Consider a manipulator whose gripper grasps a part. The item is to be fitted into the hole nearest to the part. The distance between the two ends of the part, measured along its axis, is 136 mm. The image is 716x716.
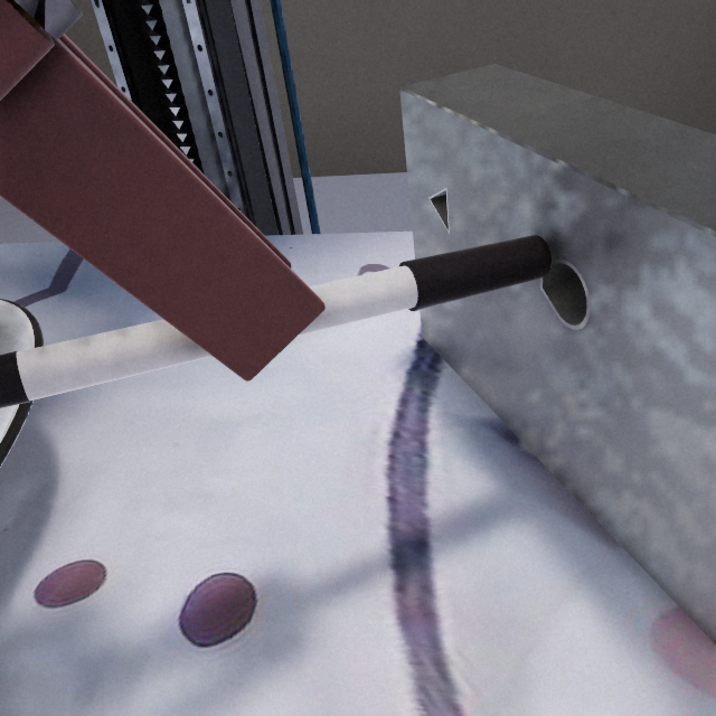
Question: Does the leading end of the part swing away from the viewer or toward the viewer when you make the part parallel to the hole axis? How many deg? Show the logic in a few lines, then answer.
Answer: Leading end at (538, 254)
50 mm back along its center line: (337, 300)
If it were straight, that would be at (338, 318)
The difference has a component of 3.6 px toward the viewer
At about 1.14 px/mm, that's 3.6 / 1.14 = 3.2 mm
Its rear end leans asin(3.2 / 50) = 4° that way, so its leading end points away from the viewer
Final answer: 4° toward

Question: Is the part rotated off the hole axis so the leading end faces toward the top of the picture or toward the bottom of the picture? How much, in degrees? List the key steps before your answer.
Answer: Leading end at (538, 254)
50 mm back along its center line: (337, 300)
If it were straight, that would be at (338, 318)
The difference has a component of 17.1 px toward the top of the picture
At about 4.72 px/mm, that's 17.1 / 4.72 = 3.6 mm
Its rear end leans asin(3.6 / 50) = 4° that way, so its leading end points toward the bottom of the picture
Final answer: 4° down

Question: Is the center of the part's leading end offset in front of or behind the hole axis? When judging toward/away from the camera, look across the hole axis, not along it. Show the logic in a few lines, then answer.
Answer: Leading end at (538, 254), hole at (563, 292)
Gap along the axis ≈ 2.0 mm
Pushed straight in, it lands at (545, 251)
Its miss has a component of 4.8 px away from the viewer
Scale that way ≈ 2.31 px/mm
Offset = 4.8 / 2.31 = 2.1 mm
Final answer: behind
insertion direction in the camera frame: [0.92, -0.31, 0.24]
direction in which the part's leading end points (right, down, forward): [0.92, -0.24, 0.31]
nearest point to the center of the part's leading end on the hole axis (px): (556, 294)
